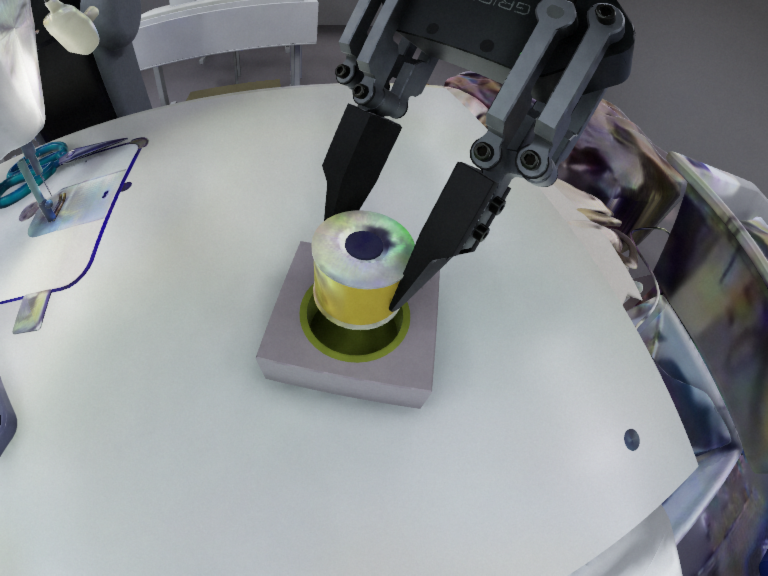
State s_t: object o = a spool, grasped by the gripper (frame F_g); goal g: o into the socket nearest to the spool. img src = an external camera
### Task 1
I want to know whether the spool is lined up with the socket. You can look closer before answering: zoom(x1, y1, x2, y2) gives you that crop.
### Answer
zoom(260, 220, 450, 410)
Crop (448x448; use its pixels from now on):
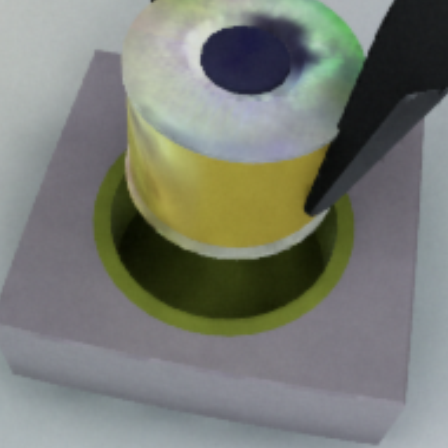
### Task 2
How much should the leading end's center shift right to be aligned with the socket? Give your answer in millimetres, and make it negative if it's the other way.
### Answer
-0.5
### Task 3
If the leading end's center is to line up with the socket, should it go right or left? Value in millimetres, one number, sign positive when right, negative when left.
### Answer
-0.5
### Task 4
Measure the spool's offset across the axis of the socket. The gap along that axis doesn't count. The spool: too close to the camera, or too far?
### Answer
Too far
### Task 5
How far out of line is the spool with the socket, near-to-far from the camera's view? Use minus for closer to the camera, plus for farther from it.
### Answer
+4.6 mm
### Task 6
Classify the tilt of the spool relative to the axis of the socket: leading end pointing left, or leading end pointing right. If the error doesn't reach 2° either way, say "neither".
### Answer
neither
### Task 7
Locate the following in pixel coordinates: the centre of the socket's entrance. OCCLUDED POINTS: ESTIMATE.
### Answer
(224, 216)
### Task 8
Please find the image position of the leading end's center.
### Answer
(231, 168)
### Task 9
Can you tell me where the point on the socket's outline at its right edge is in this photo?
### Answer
(337, 225)
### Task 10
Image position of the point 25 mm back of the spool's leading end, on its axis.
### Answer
(244, 71)
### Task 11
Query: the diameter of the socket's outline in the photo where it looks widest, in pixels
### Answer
227 px
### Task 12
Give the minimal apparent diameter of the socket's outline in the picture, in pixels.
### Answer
191 px
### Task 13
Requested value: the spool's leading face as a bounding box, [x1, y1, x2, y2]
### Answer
[125, 90, 334, 260]
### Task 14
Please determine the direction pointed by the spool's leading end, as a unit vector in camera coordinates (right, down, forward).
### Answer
[-0.14, 0.60, 0.79]
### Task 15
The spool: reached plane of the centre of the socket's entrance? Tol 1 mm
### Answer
No
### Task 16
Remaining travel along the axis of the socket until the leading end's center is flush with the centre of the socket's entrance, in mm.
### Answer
8.5 mm
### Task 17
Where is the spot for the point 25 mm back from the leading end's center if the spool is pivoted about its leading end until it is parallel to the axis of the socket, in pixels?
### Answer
(240, 72)
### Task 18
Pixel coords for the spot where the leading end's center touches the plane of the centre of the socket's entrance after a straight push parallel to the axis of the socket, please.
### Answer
(229, 195)
